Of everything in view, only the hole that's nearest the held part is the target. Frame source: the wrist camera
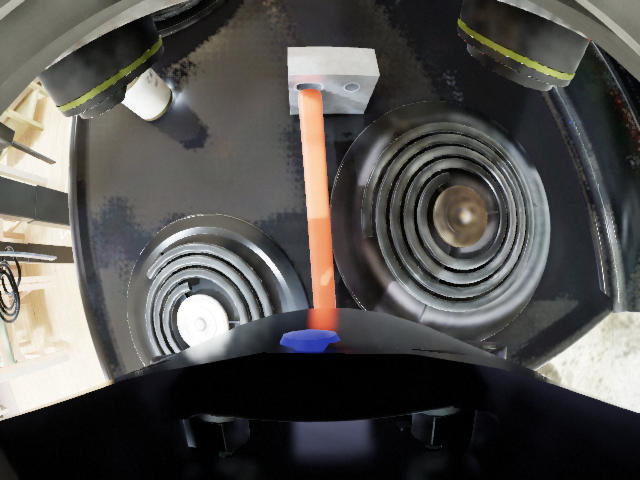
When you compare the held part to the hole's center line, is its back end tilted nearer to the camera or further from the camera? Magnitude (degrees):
nearer, 1°
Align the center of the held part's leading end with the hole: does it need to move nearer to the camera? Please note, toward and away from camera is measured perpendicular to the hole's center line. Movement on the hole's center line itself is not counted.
yes
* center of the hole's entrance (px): [308, 87]
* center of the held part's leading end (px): [309, 90]
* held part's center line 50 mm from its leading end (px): [314, 151]
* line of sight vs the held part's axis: 54°
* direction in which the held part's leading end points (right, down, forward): [-0.07, -0.99, 0.09]
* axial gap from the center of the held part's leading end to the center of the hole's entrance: 1.5 mm
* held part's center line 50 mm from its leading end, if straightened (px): [313, 152]
